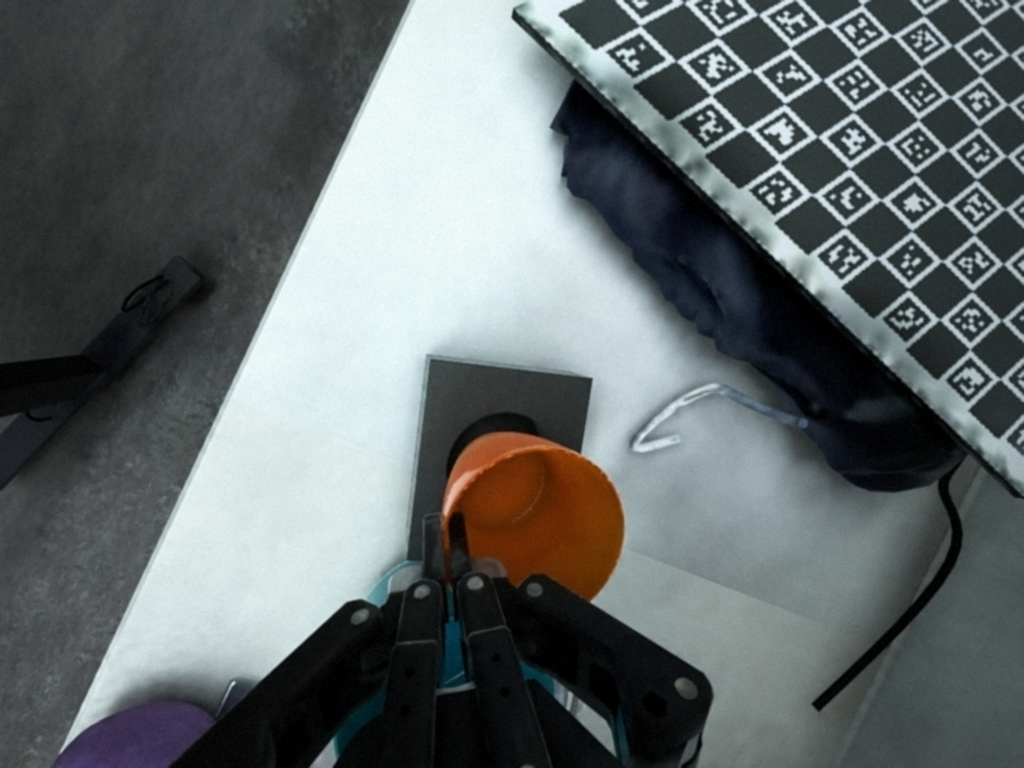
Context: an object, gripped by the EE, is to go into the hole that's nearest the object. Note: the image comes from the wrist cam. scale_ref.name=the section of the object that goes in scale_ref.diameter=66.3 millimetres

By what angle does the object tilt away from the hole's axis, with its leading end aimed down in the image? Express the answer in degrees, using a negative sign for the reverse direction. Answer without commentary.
0
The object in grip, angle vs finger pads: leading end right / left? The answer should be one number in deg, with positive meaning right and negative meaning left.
-3
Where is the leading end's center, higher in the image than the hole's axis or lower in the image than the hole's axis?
lower
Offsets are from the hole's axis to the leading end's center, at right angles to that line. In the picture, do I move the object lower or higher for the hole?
Move it higher in the picture.
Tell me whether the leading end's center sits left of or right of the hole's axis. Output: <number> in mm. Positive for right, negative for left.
-5
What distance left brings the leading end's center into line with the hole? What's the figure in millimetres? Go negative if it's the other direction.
-5
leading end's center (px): (497, 475)
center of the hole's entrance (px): (503, 468)
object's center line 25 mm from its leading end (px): (507, 491)
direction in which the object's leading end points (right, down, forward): [-0.24, -0.14, 0.96]
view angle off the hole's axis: 23 degrees
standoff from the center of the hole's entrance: 6 mm
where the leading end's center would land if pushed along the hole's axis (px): (495, 471)
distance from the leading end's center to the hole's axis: 5 mm
